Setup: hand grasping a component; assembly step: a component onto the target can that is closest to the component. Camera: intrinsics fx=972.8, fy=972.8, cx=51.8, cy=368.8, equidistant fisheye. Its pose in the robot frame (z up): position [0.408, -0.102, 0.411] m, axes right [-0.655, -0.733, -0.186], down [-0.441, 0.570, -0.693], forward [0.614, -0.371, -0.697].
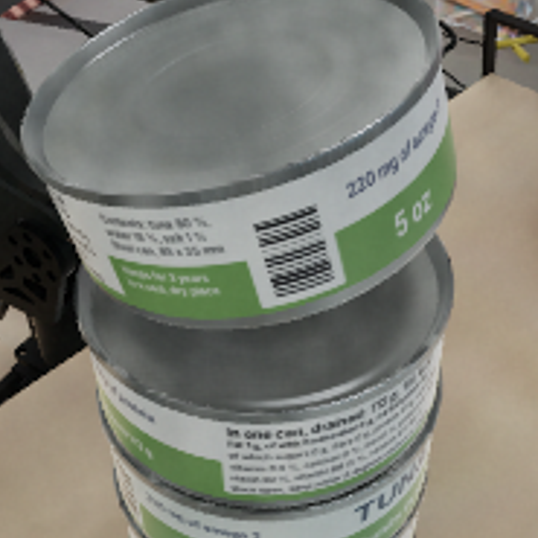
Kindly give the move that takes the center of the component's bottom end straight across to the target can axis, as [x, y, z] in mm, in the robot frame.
[-1.2, 4.3, 0.0]
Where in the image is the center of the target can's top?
(263, 270)
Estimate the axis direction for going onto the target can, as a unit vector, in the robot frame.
[0.00, 0.00, -1.00]
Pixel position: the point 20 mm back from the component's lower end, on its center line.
(243, 125)
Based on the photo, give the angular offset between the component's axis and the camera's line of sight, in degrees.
55°
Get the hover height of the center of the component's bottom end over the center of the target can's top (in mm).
16 mm
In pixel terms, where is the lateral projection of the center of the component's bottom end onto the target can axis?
(259, 213)
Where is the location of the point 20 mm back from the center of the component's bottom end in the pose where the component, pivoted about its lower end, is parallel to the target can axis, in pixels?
(262, 123)
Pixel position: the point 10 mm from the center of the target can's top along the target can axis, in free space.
(261, 235)
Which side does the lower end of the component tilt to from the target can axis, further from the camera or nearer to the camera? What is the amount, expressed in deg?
nearer, 1°
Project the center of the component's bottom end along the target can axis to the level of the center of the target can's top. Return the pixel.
(270, 258)
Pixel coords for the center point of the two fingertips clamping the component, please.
(232, 108)
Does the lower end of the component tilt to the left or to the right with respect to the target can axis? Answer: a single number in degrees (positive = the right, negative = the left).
11
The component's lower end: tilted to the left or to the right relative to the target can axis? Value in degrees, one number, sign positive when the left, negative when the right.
-11
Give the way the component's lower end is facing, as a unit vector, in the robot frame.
[-0.15, -0.12, -0.98]
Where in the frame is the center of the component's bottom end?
(267, 202)
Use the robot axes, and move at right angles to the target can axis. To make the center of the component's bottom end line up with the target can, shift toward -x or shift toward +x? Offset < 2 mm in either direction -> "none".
none
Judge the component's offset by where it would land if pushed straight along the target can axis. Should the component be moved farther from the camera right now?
No
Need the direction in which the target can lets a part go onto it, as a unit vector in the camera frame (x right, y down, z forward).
[0.19, 0.69, 0.70]
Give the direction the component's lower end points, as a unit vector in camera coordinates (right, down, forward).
[0.37, 0.68, 0.63]
